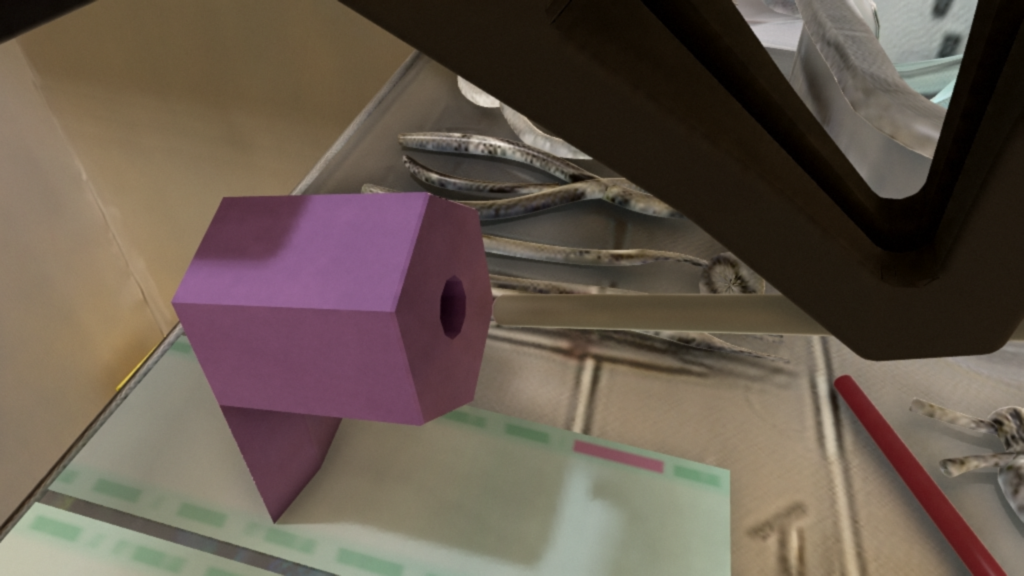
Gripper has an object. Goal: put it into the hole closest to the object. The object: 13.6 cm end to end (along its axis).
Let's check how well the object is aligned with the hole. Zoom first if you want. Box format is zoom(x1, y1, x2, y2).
zoom(400, 190, 670, 460)
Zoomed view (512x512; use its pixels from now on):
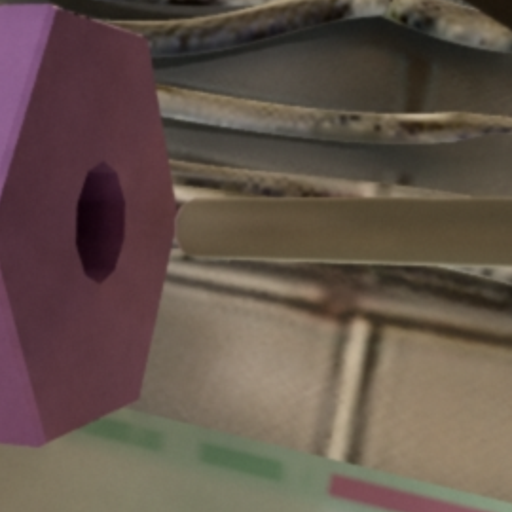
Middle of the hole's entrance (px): (101, 222)
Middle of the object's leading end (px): (187, 227)
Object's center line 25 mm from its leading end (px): (459, 232)
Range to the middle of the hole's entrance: 10.5 cm
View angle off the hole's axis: 67°
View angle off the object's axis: 60°
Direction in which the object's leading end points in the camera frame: [-0.88, 0.00, 0.48]
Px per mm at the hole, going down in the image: 11.1
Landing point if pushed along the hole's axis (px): (112, 224)
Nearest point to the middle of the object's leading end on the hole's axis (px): (177, 225)
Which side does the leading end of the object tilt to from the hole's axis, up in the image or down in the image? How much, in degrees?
Down, 1°
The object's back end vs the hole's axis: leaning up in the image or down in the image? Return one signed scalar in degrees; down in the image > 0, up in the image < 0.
-1
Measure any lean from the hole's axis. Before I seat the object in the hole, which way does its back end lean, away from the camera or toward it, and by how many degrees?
Toward the camera, by 11 degrees.
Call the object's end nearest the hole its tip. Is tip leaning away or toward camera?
away
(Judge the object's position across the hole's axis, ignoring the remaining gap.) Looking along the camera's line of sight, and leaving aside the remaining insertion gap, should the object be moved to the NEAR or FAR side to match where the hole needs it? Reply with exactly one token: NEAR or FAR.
NEAR
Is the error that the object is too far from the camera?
Yes
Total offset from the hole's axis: 3 mm
